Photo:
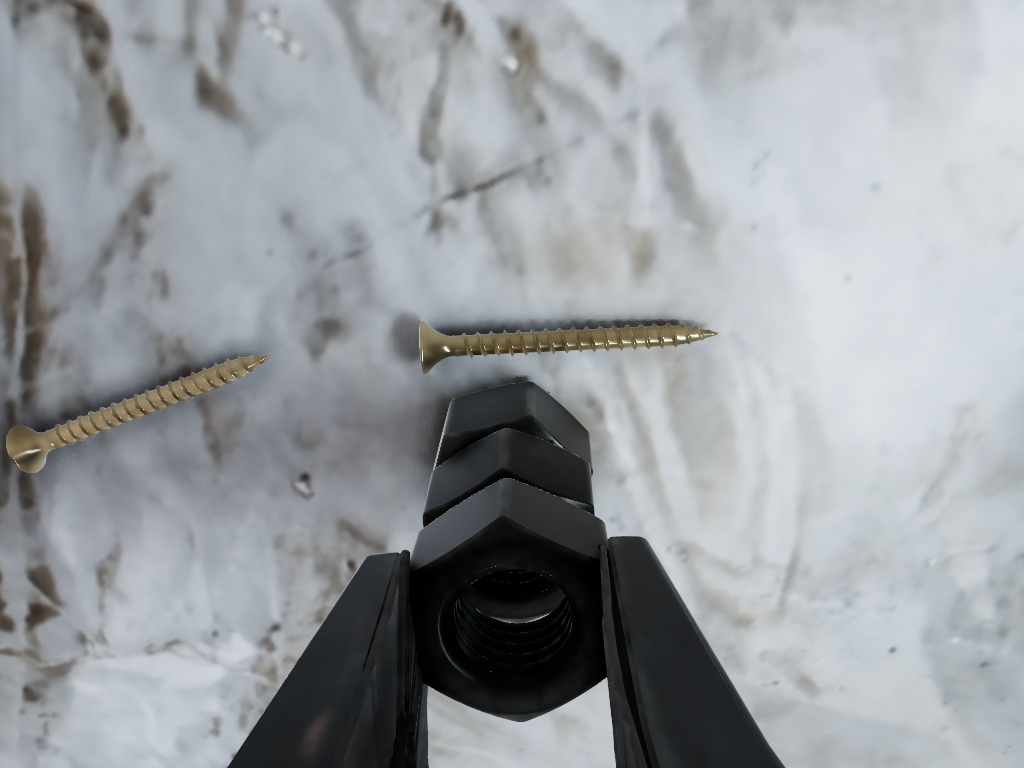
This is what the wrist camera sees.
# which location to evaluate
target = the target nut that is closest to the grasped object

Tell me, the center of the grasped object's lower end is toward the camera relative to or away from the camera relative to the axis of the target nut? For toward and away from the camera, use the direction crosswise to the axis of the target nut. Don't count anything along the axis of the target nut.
toward
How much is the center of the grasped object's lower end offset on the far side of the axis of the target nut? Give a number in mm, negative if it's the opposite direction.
-2.8
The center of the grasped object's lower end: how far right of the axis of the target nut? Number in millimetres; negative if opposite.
0.6
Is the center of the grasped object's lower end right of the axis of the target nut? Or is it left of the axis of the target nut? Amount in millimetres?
0.6 mm right
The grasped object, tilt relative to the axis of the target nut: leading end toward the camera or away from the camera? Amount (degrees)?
10 deg away
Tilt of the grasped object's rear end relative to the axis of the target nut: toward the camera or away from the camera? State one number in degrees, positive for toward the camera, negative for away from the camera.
10
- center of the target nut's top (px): [511, 555]
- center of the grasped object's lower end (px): [515, 570]
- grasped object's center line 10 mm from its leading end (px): [512, 618]
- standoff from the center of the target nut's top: 6.3 mm
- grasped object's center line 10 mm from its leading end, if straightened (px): [512, 632]
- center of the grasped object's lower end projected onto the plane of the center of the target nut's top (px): [516, 537]
